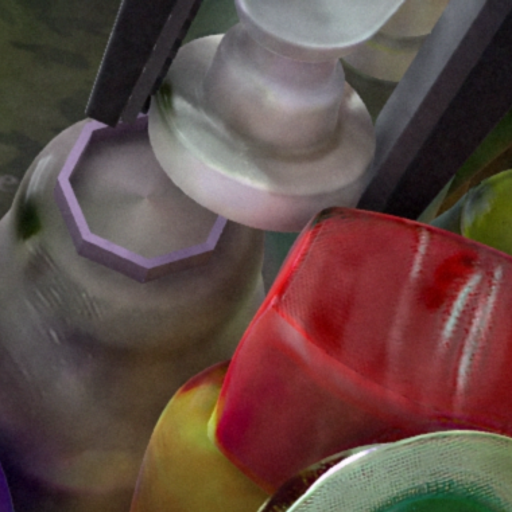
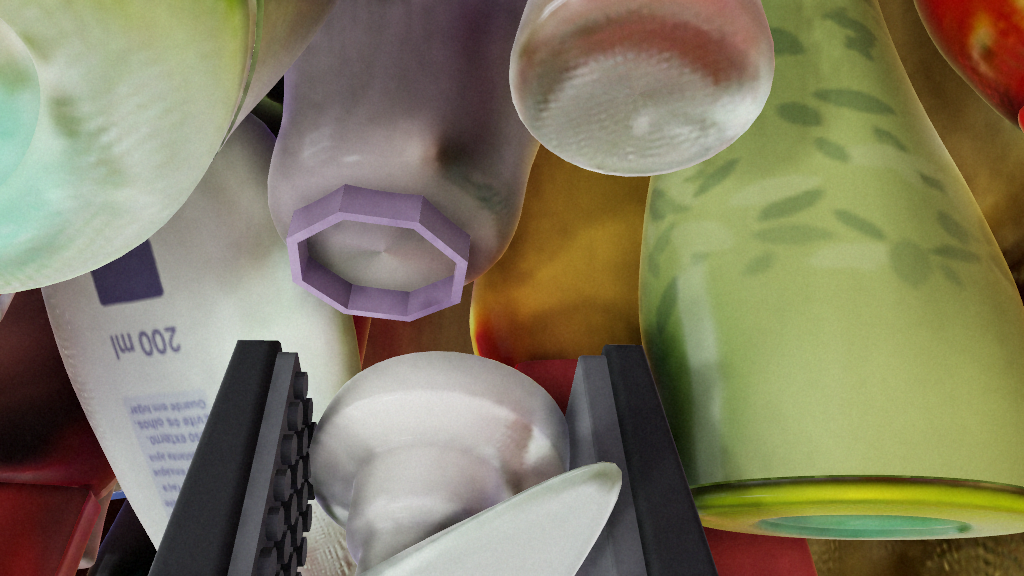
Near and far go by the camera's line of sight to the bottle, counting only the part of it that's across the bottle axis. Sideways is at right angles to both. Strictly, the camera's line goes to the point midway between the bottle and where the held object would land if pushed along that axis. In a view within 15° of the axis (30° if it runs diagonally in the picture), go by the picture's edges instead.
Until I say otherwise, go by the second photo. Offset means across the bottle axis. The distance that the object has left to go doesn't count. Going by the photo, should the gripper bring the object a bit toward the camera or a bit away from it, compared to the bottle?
A bit toward the camera, 1.2 mm.

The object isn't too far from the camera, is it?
Yes, it is.

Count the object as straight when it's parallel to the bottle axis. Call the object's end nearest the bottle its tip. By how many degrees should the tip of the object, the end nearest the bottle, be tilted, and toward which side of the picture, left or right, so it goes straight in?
1.7° to the left

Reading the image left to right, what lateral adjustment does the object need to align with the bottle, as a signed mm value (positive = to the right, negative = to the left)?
-12.3 mm

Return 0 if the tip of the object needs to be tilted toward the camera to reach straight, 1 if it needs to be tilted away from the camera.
0

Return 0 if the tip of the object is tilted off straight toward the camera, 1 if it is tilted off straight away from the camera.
1

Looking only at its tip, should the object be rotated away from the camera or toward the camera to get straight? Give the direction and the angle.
Toward the camera, 20.2°
